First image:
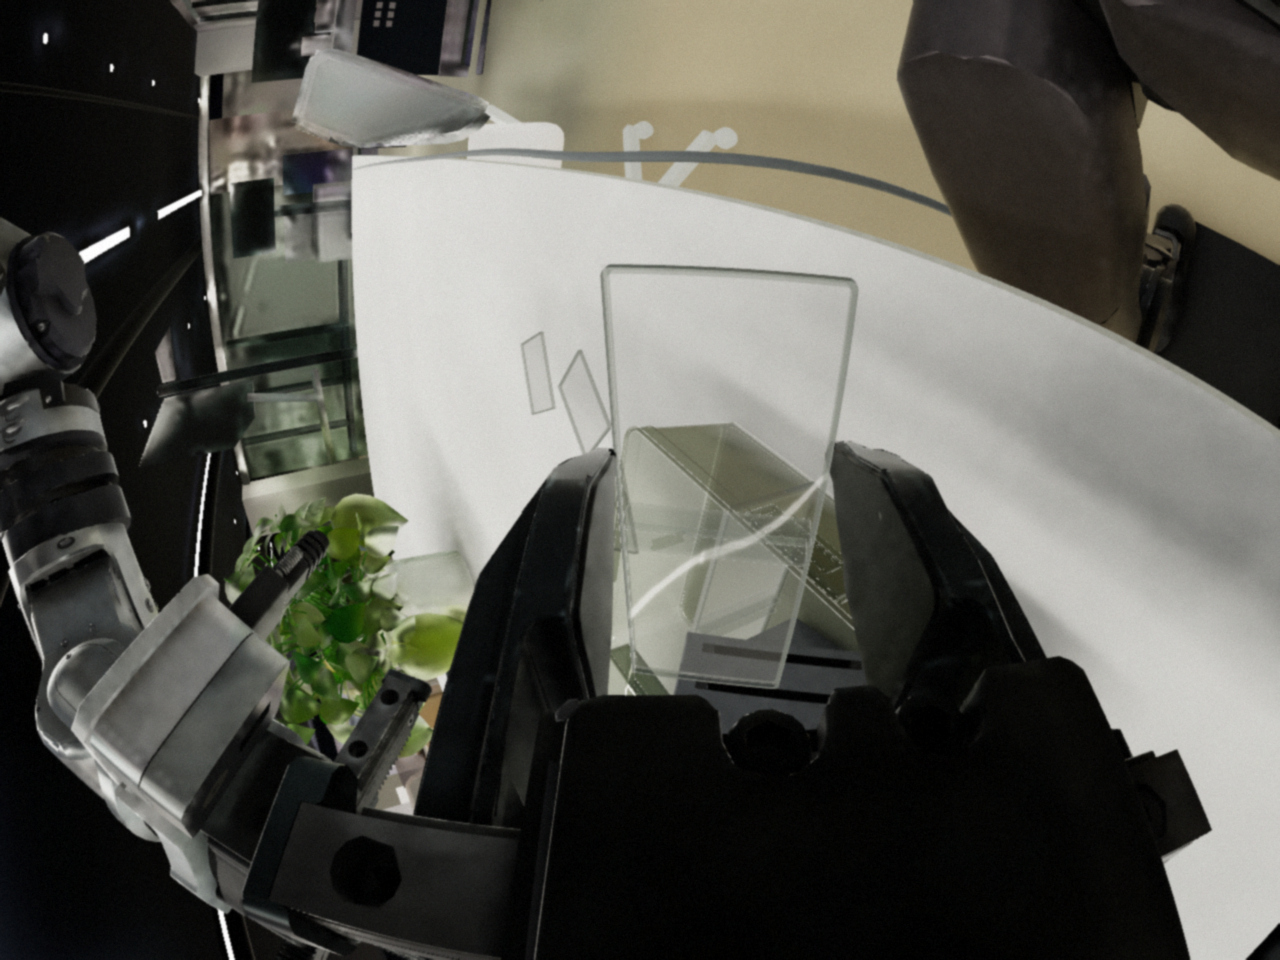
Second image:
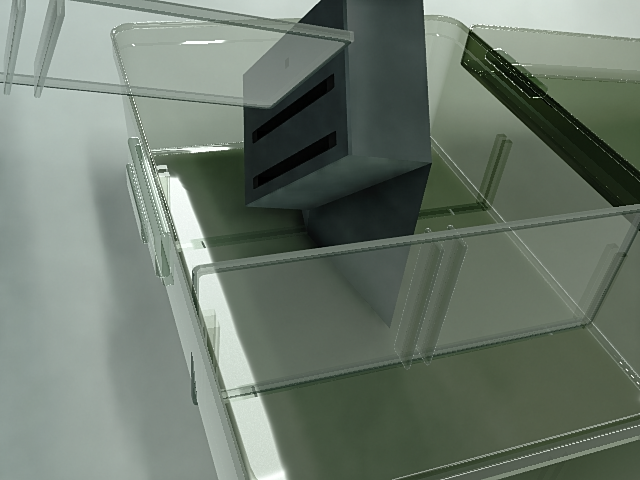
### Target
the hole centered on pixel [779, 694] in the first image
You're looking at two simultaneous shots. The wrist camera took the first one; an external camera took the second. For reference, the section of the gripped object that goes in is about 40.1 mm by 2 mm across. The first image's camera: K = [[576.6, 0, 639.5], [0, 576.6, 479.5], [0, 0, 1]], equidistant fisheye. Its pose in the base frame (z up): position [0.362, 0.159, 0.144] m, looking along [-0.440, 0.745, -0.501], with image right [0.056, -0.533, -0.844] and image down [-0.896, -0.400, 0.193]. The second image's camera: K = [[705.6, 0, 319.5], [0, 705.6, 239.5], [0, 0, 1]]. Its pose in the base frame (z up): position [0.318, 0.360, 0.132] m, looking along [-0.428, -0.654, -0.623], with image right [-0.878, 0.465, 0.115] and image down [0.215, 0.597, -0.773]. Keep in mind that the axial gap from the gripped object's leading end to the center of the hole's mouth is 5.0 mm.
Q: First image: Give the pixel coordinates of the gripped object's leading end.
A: x=704, y=679

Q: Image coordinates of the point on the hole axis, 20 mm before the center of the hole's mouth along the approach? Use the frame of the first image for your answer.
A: x=791, y=655

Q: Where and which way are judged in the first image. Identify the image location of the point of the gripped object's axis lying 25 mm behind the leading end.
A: x=709, y=623

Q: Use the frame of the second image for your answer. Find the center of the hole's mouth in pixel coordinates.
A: x=288, y=112

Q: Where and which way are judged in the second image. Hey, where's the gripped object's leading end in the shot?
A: x=307, y=75

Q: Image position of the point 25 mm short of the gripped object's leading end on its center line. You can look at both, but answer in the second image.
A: x=192, y=60

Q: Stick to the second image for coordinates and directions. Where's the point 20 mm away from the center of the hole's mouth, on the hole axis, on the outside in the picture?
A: x=208, y=103

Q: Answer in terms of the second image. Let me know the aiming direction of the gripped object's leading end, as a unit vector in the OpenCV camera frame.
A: [0.89, 0.01, 0.46]

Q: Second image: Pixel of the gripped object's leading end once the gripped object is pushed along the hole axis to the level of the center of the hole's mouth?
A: x=328, y=78

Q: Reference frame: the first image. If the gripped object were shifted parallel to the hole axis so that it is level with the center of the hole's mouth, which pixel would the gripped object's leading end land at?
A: x=703, y=688

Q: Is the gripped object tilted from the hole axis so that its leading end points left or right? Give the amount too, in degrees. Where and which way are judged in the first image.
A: 0 deg

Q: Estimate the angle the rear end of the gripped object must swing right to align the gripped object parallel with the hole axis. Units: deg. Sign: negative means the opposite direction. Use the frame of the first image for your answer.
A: 0

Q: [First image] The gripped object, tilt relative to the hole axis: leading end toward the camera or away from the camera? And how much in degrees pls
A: toward, 1 deg

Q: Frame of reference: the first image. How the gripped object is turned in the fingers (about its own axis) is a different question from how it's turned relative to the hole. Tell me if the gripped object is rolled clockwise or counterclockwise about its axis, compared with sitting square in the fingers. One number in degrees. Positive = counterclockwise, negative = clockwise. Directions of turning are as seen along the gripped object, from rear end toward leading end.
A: -9

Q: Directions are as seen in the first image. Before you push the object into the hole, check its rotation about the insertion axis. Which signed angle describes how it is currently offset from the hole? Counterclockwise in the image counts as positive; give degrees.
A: +2°
